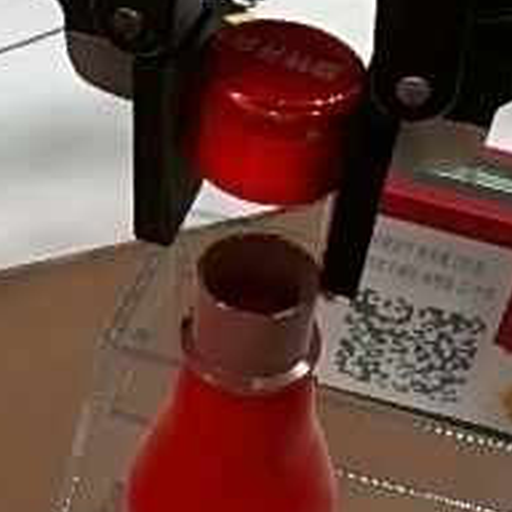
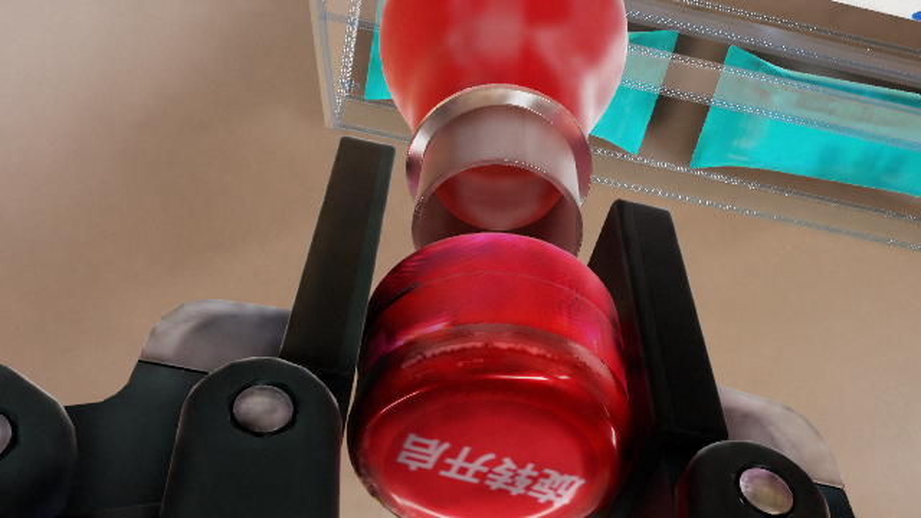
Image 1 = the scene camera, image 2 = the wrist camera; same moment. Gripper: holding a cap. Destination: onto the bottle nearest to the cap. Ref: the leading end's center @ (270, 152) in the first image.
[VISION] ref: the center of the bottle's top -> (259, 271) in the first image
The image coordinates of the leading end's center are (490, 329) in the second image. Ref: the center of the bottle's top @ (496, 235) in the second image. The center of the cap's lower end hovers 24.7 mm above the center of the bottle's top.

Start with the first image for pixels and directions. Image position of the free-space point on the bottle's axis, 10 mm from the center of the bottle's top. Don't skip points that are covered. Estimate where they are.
(264, 230)
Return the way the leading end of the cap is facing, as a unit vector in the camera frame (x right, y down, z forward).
[-0.13, 0.74, 0.66]
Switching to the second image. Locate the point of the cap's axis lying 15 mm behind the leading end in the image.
(490, 435)
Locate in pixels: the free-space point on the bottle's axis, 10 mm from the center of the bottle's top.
(495, 276)
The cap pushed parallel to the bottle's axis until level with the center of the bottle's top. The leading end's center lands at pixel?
(494, 215)
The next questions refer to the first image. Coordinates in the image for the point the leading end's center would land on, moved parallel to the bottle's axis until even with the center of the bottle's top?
(257, 259)
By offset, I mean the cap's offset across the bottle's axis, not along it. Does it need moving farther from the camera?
No.
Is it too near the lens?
No
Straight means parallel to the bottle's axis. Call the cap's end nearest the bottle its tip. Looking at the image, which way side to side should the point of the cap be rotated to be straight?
Right
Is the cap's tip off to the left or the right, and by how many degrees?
The left, 2°
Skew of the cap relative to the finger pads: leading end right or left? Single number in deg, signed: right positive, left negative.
-1
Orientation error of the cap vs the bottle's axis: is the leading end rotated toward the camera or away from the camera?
Away
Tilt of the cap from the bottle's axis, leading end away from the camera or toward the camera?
Away
